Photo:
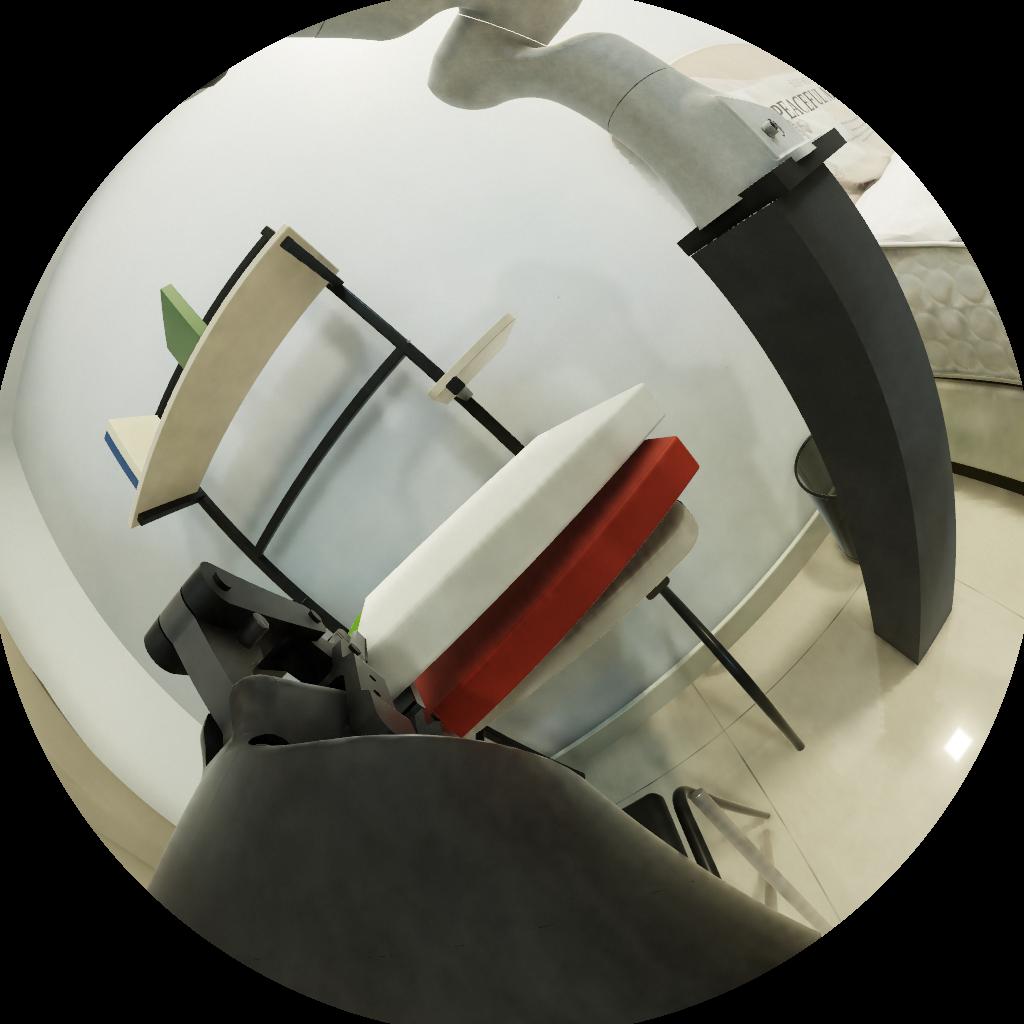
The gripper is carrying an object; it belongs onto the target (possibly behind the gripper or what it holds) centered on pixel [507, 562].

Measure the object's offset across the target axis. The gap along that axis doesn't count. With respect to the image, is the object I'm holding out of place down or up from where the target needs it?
up
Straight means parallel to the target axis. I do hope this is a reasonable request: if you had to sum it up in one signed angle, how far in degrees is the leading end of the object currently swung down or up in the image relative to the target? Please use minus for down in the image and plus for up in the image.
-6°
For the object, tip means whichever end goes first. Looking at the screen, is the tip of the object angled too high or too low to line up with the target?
Too low
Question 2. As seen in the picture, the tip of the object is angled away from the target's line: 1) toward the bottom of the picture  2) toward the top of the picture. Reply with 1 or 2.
1
